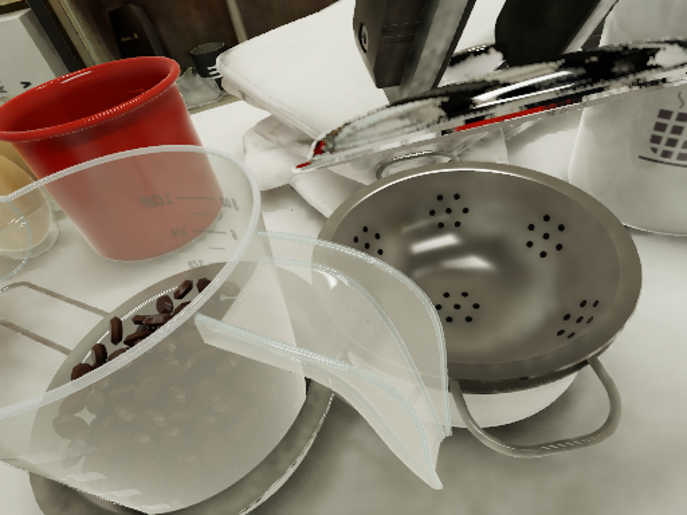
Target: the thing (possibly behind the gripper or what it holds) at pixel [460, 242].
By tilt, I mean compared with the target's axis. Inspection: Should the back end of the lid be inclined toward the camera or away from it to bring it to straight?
The back end should be inclined 28° toward the camera.

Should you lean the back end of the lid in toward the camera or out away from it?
toward

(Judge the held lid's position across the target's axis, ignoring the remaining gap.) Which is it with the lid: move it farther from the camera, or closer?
Move it farther from the camera, 3.1 mm.

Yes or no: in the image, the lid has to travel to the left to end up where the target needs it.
Yes

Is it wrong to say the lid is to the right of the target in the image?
No

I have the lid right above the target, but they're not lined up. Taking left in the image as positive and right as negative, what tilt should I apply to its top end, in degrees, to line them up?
-12°
